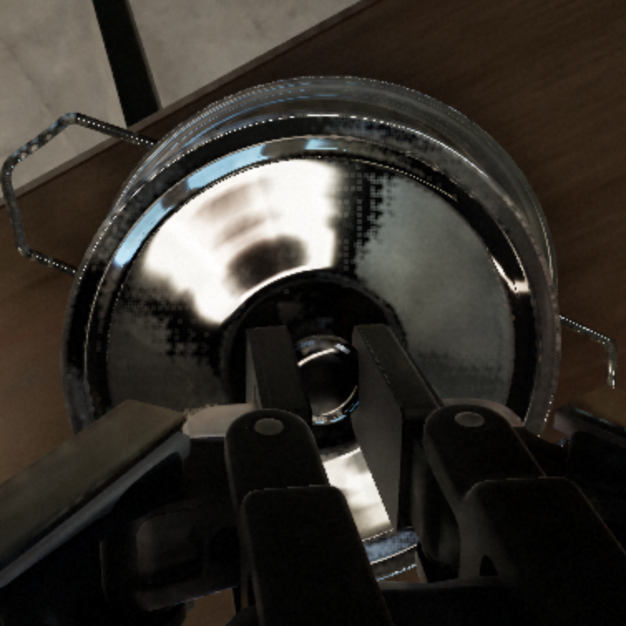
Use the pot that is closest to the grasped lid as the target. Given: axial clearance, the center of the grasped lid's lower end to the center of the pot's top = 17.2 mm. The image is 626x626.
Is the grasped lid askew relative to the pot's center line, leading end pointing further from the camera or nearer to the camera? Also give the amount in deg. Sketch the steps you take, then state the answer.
Leading end at (312, 361)
10 mm back along its center line: (320, 378)
If it were straight, that would be at (315, 386)
The difference has a component of 7.1 px nearer to the camera
At about 4.74 px/mm, that's 7.1 / 4.74 = 1.5 mm
Its tail end leans asin(1.5 / 10) = 9° that way, so its leading end points further from the camera
Answer: 9 degrees further
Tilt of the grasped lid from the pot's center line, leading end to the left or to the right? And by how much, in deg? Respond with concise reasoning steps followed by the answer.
Leading end at (312, 361)
10 mm back along its center line: (320, 378)
If it were straight, that would be at (315, 386)
The difference has a component of 6.2 px to the right
At about 5.38 px/mm, that's 6.2 / 5.38 = 1.2 mm
Its tail end leans asin(1.2 / 10) = 7° that way, so its leading end points to the left
Answer: 7 degrees left
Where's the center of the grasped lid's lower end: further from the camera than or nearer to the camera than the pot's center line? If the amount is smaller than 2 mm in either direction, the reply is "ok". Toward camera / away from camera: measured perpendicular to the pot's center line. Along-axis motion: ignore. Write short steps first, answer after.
Leading end at (312, 361), pot at (320, 310)
Gap along the axis ≈ 17.2 mm
Pushed straight on, it lands at (308, 325)
Its miss has a component of 13.4 px further from the camera
Scale that way ≈ 4.26 px/mm
Offset = 13.4 / 4.26 = 3.1 mm
Answer: Further
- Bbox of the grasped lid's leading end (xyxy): [62, 110, 556, 585]
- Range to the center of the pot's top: 19.4 cm
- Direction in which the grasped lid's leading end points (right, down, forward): [-0.05, -0.22, 0.97]
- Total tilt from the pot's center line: 11 degrees
